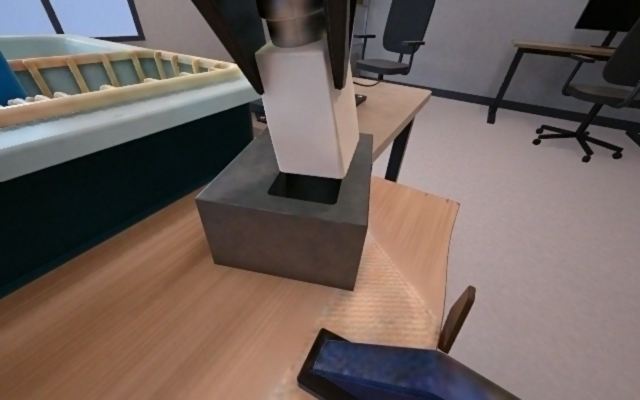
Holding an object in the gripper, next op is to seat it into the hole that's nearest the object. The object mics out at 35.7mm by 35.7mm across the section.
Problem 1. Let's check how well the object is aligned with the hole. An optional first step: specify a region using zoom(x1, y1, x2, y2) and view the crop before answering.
zoom(140, 0, 460, 320)
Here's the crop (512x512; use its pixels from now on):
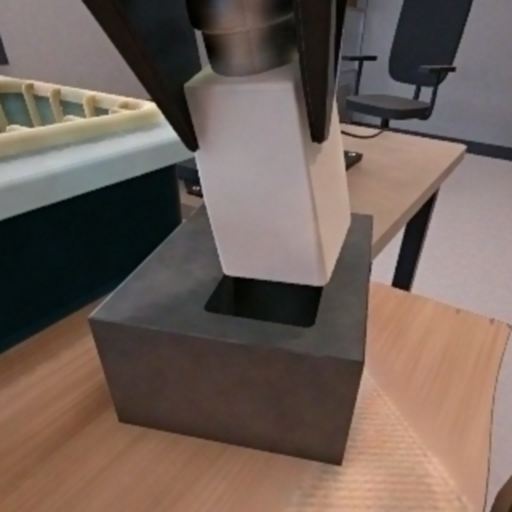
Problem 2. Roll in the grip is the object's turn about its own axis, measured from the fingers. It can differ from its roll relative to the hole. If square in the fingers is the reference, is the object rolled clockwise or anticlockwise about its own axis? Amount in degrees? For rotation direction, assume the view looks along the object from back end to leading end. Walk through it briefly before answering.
Across its leading end, its midline runs from (241, 242) to (341, 251)
Square in the fingers, that would run from (239, 248) to (342, 245)
So it's rolled about 10° clockwise
So: 10 deg clockwise
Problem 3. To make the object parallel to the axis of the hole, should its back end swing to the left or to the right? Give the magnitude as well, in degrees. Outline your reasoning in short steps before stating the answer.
Leading end at (289, 246)
50 mm back along its center line: (260, 86)
If it were straight, that would be at (299, 75)
The difference has a component of 38.1 px to the left
At about 3.89 px/mm, that's 38.1 / 3.89 = 9.8 mm
Its back end leans asin(9.8 / 50) = 11° that way, so its leading end points to the right
So: 11 deg right
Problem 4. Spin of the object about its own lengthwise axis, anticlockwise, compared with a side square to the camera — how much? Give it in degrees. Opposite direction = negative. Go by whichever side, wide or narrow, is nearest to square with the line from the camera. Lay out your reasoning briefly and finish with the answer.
Across its leading end, its midline runs from (241, 242) to (341, 251)
Square to the camera, that would run from (237, 256) to (341, 237)
So it's rolled about 24° clockwise
So: -24
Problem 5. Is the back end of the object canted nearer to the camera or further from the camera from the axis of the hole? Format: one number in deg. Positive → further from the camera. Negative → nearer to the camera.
-11
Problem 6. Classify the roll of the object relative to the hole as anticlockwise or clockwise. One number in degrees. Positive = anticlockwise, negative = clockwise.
-8
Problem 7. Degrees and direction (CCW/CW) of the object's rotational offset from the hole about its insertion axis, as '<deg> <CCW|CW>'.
8 CW
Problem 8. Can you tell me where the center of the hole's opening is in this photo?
(269, 289)
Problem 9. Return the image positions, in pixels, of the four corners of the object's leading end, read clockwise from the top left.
(259, 213), (352, 219), (327, 289), (221, 276)
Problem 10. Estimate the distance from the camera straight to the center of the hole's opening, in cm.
14.7 cm
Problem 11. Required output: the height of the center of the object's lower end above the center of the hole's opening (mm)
16.4
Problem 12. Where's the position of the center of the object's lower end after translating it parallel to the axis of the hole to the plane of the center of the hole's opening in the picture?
(287, 287)
